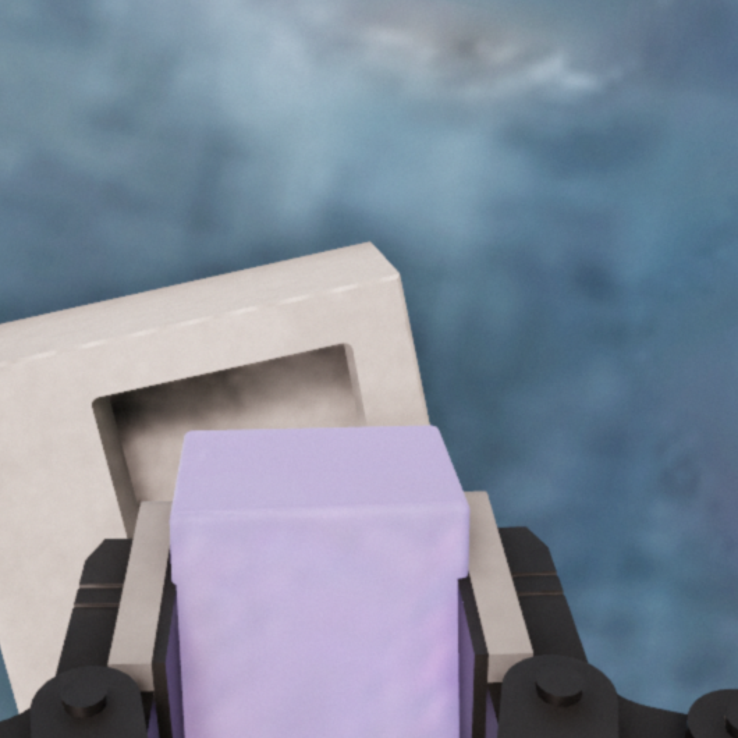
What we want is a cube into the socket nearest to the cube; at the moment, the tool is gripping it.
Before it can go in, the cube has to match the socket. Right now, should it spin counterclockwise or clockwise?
counterclockwise

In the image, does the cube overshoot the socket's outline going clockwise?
Yes.

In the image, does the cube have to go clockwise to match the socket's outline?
No.

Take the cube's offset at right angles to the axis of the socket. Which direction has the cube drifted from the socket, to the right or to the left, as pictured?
It has drifted to the right.

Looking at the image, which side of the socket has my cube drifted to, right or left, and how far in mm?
Right, 9 mm

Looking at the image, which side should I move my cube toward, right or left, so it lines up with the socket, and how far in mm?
Left, 9 mm

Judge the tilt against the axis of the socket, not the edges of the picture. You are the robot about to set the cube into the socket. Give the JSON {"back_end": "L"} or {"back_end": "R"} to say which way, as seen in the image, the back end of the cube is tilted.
{"back_end": "L"}

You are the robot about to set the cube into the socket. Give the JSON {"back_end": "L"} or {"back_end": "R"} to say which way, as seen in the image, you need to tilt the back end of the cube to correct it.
{"back_end": "R"}

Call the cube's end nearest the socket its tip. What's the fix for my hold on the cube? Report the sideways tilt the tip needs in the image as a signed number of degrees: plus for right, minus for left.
-4°

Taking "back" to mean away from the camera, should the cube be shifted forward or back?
forward
